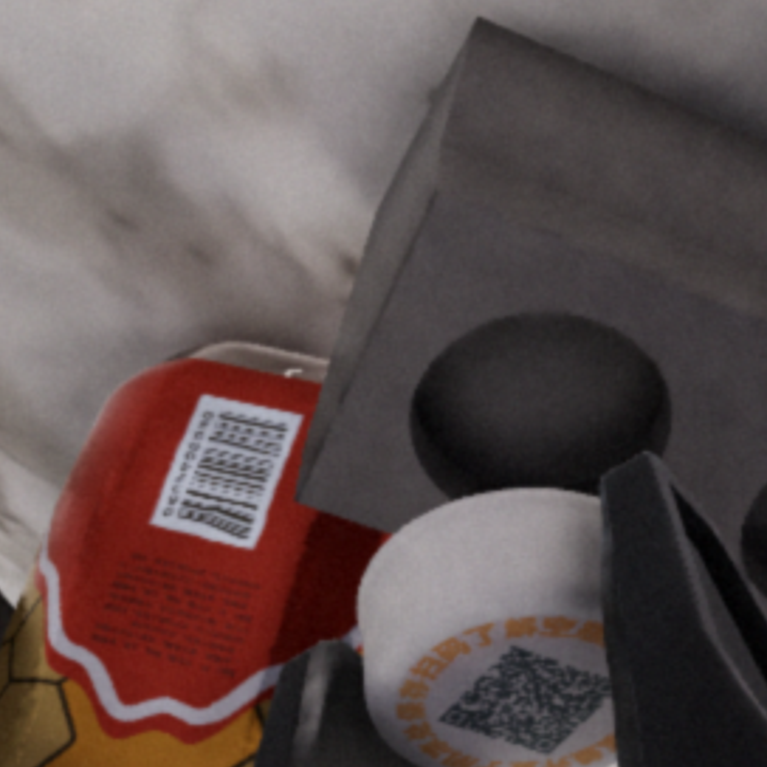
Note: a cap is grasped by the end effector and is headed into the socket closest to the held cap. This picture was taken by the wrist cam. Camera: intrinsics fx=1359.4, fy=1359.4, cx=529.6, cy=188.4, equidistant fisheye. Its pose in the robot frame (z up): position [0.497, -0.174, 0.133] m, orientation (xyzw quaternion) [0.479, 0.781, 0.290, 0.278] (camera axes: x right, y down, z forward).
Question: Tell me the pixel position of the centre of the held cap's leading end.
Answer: [517, 600]
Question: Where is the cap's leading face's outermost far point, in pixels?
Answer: [523, 696]
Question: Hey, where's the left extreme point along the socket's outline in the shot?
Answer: [409, 431]
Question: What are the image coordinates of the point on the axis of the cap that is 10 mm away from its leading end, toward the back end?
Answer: [527, 680]
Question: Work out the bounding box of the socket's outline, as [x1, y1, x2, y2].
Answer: [410, 312, 671, 525]
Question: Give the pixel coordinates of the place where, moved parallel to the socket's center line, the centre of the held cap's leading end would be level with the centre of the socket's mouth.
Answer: [510, 394]
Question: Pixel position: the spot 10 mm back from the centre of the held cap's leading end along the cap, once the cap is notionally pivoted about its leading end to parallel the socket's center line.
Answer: [520, 674]
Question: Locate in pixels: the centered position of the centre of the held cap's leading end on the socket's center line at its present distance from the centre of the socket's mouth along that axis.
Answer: [555, 632]
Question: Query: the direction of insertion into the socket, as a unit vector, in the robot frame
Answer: [0.40, -0.02, -0.91]
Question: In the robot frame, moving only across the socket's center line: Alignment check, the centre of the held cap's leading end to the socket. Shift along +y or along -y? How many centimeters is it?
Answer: 0.5 cm +y
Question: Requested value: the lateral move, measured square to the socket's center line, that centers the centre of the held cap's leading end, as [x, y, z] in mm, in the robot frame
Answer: [2.4, 5.2, 0.9]
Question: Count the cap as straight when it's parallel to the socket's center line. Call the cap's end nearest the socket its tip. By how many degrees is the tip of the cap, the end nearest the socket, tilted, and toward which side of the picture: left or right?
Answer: 4° to the left
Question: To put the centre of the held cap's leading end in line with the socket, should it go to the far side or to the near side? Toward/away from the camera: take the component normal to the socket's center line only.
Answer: far side
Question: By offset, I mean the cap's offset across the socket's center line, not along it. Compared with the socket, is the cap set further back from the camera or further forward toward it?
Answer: Further forward
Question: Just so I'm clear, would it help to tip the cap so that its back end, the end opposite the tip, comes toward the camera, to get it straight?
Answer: Yes
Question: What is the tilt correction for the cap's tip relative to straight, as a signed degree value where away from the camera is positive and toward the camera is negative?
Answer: +6°
